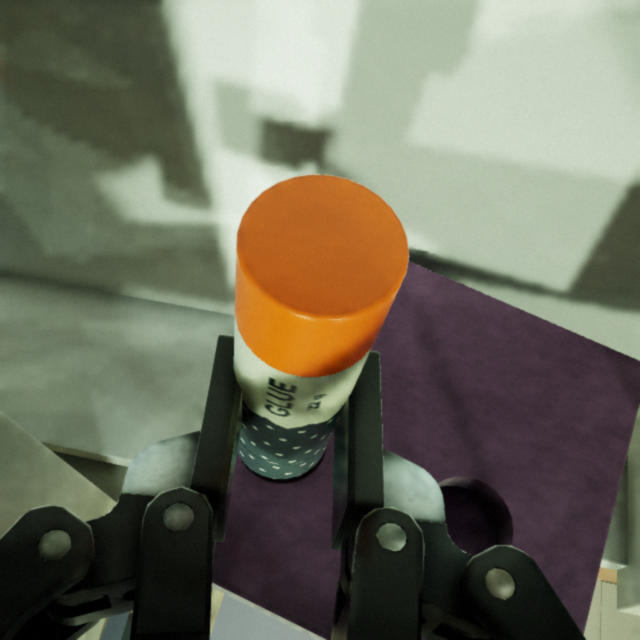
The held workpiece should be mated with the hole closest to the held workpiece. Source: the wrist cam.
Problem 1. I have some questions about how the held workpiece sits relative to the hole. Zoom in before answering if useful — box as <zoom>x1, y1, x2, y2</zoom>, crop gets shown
<zoom>40, 200, 380, 540</zoom>
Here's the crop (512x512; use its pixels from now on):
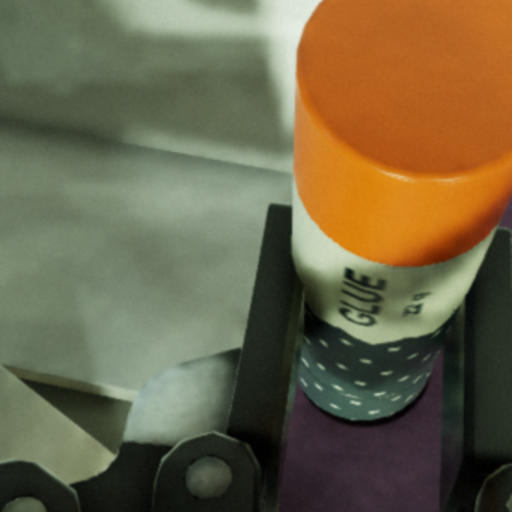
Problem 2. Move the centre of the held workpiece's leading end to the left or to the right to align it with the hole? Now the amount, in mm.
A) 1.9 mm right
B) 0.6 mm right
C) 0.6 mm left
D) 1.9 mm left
B
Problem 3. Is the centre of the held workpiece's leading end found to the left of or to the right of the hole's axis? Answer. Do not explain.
Left
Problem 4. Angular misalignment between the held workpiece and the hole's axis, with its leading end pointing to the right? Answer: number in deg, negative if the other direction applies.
-1
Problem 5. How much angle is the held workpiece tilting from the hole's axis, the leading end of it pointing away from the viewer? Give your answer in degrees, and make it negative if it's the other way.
-1
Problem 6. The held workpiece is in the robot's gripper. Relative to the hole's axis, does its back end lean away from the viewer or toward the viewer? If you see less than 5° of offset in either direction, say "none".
none
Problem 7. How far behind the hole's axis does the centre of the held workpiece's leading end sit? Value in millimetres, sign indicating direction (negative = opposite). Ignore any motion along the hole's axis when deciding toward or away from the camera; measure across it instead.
-3.7
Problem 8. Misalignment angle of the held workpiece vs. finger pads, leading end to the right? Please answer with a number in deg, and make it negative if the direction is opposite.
1
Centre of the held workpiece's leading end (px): [362, 349]
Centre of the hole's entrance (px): [364, 357]
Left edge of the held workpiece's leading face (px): [290, 338]
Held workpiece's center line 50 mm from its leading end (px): [382, 238]
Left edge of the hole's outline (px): [295, 346]
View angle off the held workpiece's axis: 18°
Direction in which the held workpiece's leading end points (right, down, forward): [-0.11, 0.45, 0.89]
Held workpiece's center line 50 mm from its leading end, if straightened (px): [378, 242]
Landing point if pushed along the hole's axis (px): [358, 375]
